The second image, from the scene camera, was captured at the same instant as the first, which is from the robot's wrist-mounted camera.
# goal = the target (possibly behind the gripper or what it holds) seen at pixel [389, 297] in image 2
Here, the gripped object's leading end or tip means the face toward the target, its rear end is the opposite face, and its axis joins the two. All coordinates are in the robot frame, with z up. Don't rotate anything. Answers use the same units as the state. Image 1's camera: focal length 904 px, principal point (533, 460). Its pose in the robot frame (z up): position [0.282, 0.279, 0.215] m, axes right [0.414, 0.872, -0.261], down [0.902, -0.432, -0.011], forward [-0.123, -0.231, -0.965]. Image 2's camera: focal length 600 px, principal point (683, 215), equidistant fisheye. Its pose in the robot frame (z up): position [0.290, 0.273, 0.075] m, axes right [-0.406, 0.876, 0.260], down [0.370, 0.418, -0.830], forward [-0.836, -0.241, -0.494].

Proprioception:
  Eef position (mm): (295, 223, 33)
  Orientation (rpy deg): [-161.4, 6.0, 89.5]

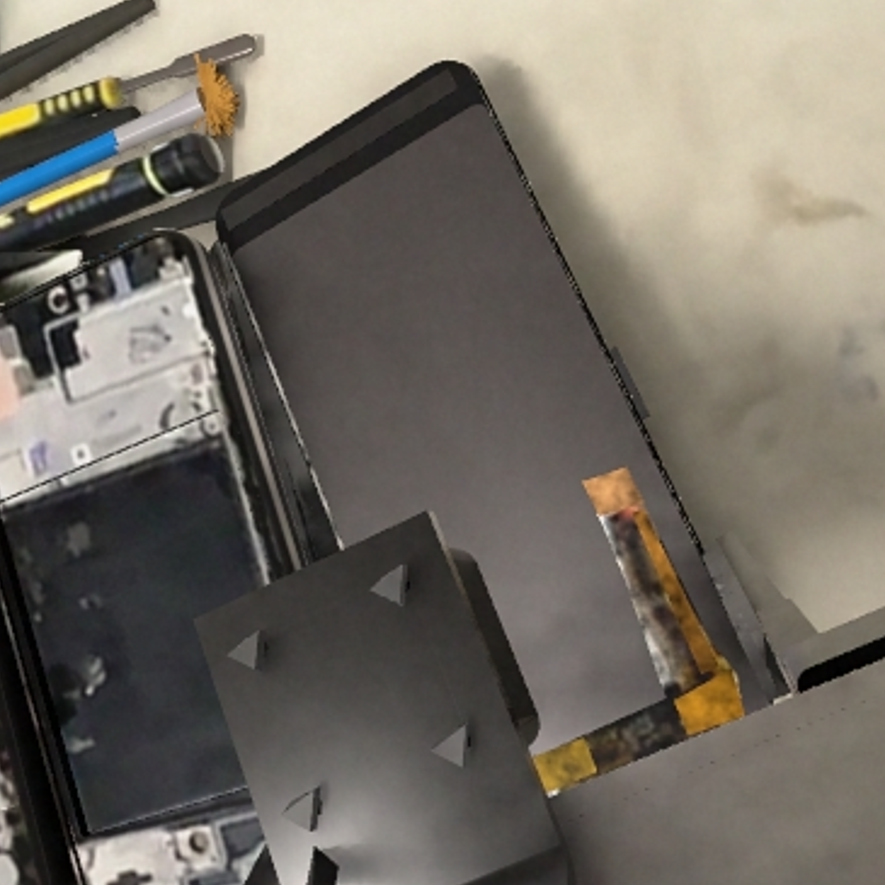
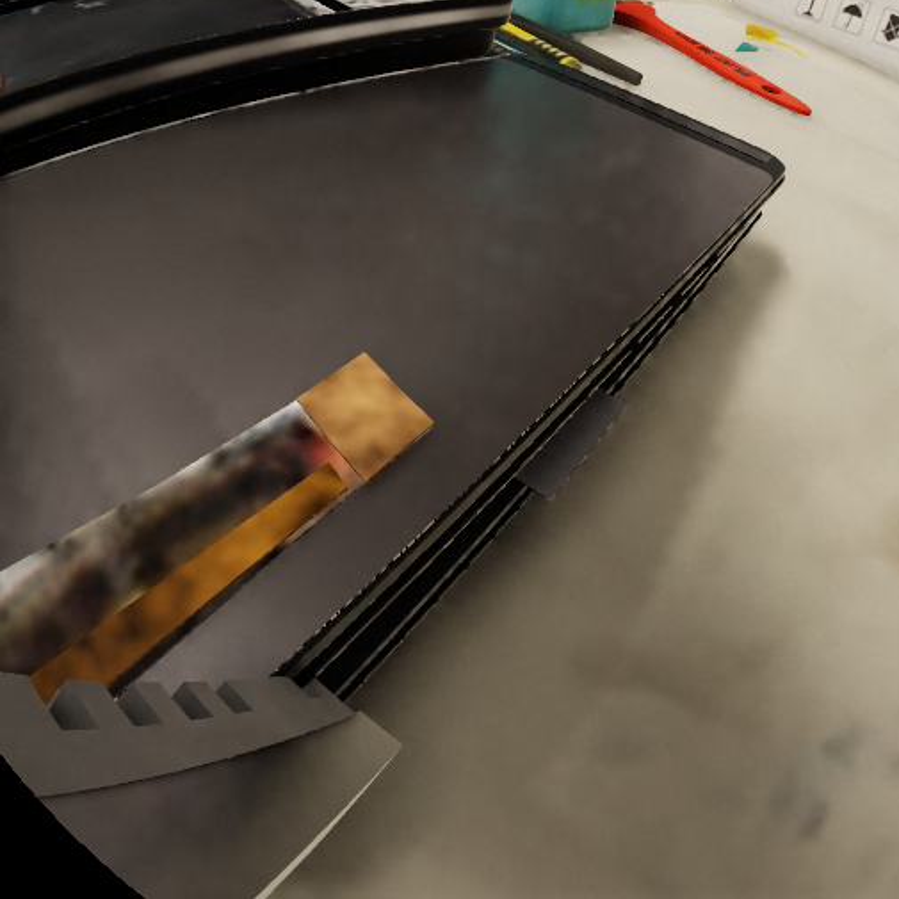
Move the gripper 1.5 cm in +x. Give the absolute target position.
(310, 223, 33)

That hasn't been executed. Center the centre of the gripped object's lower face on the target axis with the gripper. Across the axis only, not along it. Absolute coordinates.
(297, 226, 33)

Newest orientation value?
[-161.4, 6.0, 89.5]
